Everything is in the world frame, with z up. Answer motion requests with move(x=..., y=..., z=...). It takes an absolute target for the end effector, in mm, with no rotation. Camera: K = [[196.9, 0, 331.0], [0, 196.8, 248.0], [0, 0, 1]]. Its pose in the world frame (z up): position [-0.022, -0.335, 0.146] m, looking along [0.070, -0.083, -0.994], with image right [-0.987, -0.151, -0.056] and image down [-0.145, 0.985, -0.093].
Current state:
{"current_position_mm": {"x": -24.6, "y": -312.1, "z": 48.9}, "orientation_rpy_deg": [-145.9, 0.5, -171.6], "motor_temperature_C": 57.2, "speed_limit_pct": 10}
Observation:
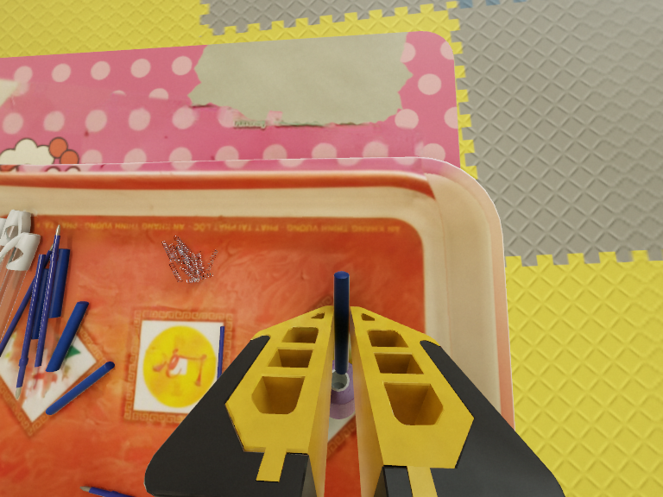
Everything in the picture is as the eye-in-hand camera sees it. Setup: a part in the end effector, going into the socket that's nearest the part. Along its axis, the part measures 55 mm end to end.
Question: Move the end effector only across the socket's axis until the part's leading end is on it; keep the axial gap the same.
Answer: move(x=-22.9, y=-313.2, z=46.8)

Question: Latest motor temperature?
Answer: 57.2 C

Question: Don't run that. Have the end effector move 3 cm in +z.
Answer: move(x=-24.6, y=-312.1, z=78.9)
